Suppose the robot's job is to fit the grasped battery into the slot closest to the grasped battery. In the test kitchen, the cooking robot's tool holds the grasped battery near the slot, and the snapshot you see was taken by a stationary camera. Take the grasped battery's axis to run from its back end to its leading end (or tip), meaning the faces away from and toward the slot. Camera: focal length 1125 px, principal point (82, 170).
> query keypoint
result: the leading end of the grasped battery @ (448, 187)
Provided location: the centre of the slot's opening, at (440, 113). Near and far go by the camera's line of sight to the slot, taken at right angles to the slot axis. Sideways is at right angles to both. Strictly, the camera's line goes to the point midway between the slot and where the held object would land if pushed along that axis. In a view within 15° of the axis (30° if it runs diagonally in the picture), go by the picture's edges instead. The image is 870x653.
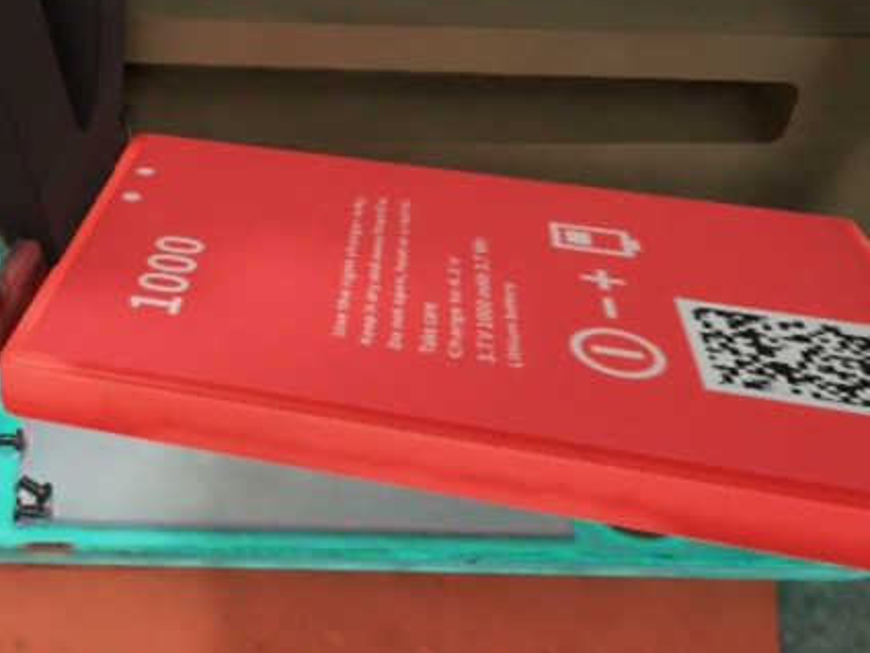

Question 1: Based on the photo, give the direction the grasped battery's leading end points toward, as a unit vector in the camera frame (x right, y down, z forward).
[0.27, -0.42, 0.87]

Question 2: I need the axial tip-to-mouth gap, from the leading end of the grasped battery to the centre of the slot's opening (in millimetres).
9

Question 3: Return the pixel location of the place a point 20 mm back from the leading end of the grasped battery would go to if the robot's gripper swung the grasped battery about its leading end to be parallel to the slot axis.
(499, 323)

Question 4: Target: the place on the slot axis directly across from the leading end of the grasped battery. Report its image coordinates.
(460, 164)

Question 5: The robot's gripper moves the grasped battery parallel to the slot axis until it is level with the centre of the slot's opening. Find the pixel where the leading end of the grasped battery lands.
(429, 136)

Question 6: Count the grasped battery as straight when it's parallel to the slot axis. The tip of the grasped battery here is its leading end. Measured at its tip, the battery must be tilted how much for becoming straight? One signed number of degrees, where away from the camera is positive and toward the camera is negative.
-13°

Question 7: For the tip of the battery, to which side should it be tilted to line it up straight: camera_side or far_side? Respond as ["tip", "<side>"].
["tip", "camera_side"]

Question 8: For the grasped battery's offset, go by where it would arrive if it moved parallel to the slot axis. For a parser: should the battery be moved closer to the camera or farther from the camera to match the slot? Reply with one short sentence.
It should be moved closer to the camera.

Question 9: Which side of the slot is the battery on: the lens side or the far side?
the far side

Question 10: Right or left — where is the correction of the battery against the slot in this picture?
Right

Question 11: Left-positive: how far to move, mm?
-2 mm
